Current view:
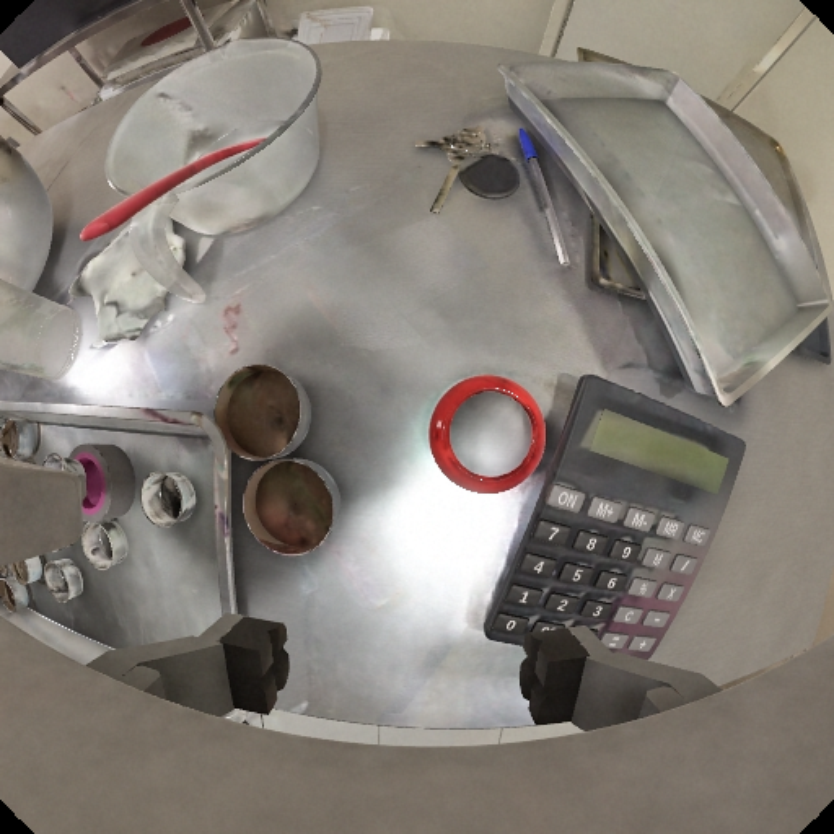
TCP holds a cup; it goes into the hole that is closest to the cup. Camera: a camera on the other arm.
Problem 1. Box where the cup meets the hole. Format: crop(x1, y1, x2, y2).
crop(10, 390, 180, 560)
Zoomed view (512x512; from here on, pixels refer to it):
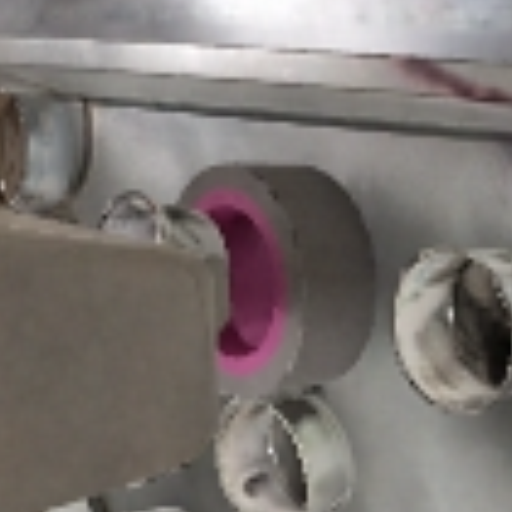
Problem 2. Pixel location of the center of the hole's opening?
(228, 282)
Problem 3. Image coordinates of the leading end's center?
(193, 284)
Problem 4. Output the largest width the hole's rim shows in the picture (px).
154 px
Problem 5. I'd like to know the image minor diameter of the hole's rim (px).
90 px
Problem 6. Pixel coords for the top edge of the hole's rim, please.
(220, 205)
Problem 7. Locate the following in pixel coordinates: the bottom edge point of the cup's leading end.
(194, 358)
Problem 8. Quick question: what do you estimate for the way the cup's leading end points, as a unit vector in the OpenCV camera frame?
[0.09, 0.22, 0.97]
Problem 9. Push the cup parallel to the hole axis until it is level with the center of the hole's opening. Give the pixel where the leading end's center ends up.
(227, 281)
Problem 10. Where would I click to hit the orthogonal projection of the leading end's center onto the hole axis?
(193, 285)
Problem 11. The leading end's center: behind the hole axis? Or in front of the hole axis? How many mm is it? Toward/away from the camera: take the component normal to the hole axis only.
Unclear from this view: somewhere between 3 mm in front and 7 mm behind. I'd look again from closer, or from another side.
